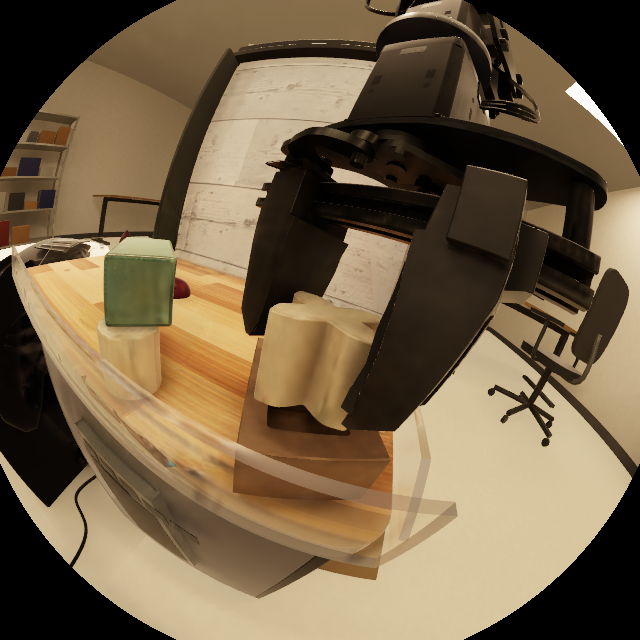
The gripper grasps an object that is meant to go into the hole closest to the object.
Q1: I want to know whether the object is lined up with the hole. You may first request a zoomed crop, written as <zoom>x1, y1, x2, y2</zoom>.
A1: <zoom>170, 260, 440, 530</zoom>
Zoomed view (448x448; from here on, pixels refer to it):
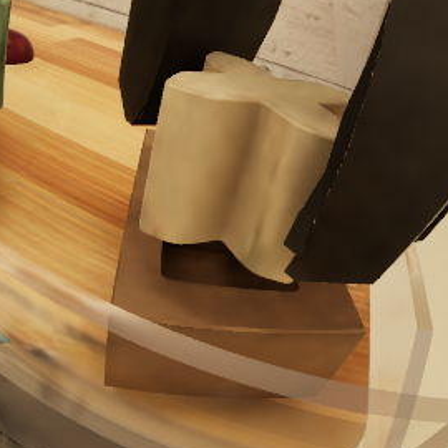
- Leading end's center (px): [231, 217]
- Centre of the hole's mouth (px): [227, 242]
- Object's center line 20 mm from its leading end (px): [263, 114]
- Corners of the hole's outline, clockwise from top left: [165, 195], [276, 213], [301, 292], [159, 278]
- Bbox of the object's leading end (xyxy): [135, 164, 305, 287]
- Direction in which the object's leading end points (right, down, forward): [-0.26, 0.91, 0.33]
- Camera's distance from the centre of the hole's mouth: 8.2 cm
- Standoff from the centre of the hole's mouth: 1.1 cm
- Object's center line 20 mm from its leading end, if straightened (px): [264, 114]
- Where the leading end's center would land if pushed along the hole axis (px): [217, 260]
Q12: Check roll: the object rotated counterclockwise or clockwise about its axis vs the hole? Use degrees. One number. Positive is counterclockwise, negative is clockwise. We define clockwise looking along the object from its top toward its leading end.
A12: -20
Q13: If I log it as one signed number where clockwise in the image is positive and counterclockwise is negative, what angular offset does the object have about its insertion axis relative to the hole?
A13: 20°
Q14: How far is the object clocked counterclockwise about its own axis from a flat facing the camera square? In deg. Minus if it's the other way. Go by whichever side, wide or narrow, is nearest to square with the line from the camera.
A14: -4
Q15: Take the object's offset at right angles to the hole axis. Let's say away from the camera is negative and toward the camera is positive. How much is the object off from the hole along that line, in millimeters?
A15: +6 mm
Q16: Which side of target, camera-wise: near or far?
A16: Near.
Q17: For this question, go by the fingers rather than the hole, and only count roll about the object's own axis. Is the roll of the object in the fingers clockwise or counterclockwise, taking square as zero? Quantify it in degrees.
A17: Counterclockwise, 33°
